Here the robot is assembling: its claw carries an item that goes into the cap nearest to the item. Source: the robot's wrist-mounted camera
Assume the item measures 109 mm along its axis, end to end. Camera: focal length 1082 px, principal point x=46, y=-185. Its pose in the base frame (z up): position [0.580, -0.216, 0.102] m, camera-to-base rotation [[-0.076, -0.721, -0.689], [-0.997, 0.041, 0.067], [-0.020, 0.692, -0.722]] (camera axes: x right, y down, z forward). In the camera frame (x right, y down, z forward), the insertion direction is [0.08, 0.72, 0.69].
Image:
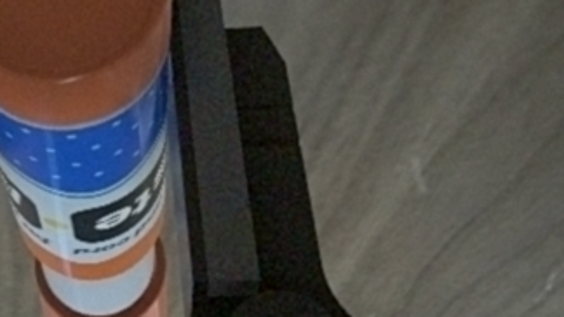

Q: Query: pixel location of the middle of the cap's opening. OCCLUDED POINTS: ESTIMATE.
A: x=100, y=261
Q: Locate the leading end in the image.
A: x=97, y=255
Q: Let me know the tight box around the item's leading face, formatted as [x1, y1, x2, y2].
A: [42, 198, 153, 315]
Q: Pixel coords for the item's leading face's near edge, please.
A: x=104, y=315
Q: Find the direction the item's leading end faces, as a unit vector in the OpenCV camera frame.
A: [0.08, 0.59, 0.80]
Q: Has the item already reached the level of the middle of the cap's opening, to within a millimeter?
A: no
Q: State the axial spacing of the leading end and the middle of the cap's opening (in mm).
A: 6.8 mm
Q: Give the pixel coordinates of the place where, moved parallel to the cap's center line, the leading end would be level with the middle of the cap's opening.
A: x=99, y=271
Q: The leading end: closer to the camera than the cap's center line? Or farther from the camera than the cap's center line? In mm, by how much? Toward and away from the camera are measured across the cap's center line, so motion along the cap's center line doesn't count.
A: closer, 1.8 mm
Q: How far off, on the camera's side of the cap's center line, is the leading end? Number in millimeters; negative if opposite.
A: +1.8
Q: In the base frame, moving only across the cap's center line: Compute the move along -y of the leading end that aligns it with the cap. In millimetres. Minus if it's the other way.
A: +0.1
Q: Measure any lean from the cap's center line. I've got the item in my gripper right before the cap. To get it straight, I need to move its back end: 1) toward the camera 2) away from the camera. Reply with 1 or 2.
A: 2
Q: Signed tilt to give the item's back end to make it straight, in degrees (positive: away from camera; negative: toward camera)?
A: +10°
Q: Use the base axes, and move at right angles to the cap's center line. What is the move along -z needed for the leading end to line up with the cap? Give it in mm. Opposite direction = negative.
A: +1.8
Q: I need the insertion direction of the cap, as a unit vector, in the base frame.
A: [-1.00, -0.01, 0.00]
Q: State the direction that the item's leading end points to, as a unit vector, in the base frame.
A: [-0.99, 0.00, -0.17]
